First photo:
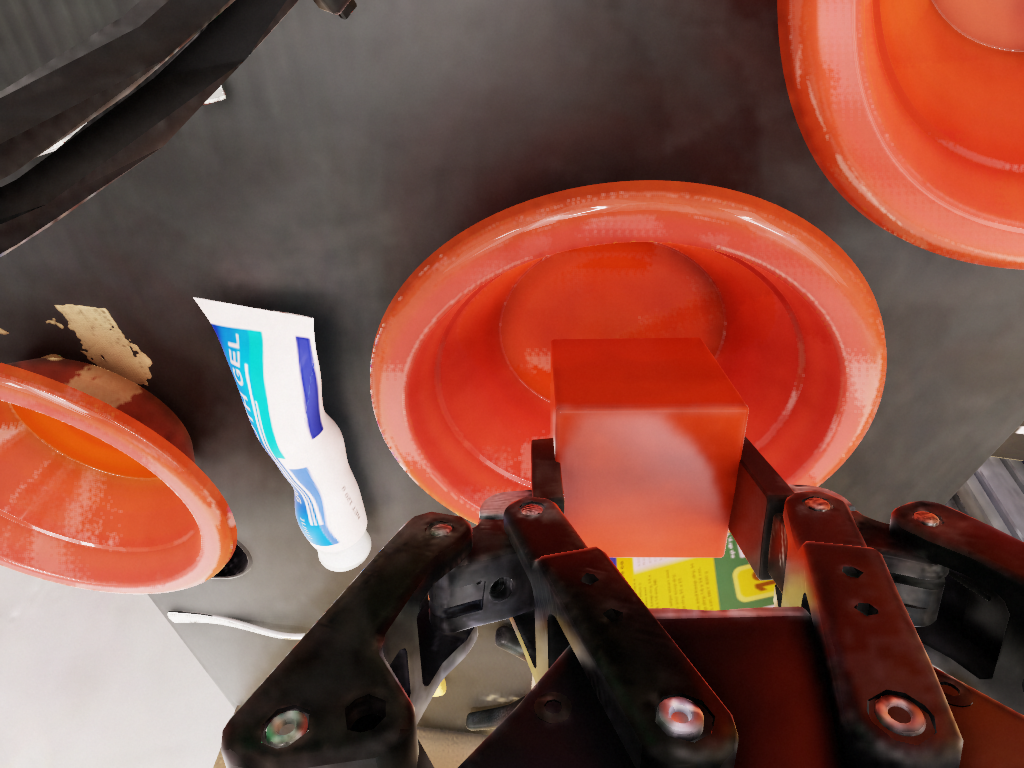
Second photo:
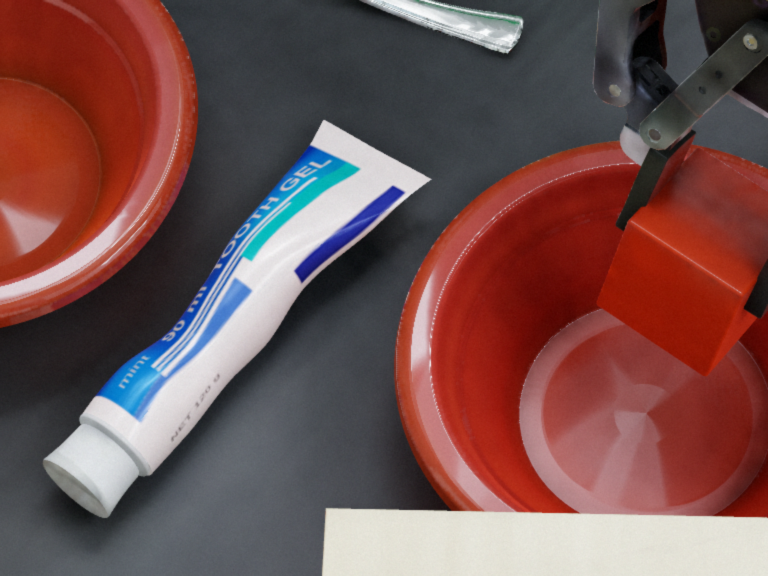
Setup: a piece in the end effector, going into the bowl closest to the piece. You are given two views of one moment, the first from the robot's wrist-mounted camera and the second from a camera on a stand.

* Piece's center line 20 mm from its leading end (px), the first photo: (630, 436)
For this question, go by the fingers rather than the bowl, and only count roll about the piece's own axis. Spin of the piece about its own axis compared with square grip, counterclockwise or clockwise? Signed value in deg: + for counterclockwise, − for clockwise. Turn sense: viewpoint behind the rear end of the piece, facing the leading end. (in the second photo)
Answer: -1
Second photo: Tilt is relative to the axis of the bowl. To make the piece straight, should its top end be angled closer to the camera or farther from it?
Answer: It should be angled closer to the camera.
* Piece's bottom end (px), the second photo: (684, 303)
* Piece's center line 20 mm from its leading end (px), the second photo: (699, 267)
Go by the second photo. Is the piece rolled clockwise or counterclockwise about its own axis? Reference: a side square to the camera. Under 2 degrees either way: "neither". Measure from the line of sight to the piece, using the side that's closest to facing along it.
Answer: Clockwise
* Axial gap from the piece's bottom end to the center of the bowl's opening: 8.8 mm
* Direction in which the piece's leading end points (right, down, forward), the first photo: [0.03, -0.44, 0.90]
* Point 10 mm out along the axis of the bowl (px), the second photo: (651, 342)
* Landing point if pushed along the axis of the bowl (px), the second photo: (682, 314)
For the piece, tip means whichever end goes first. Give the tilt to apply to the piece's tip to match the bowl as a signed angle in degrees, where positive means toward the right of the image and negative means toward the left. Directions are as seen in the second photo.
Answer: +11°
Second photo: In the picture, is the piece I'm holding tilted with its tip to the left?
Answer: Yes
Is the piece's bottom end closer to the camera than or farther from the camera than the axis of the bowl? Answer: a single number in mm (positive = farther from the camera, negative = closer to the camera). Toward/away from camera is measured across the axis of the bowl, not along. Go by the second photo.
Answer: 17.0
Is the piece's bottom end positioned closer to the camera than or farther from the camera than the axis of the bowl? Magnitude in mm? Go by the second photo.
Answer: 17.0 mm farther
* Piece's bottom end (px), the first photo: (621, 404)
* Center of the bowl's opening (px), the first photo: (614, 425)
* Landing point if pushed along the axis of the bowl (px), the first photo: (620, 385)
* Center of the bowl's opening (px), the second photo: (650, 354)
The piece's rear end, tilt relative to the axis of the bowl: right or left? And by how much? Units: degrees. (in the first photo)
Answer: 5 degrees right
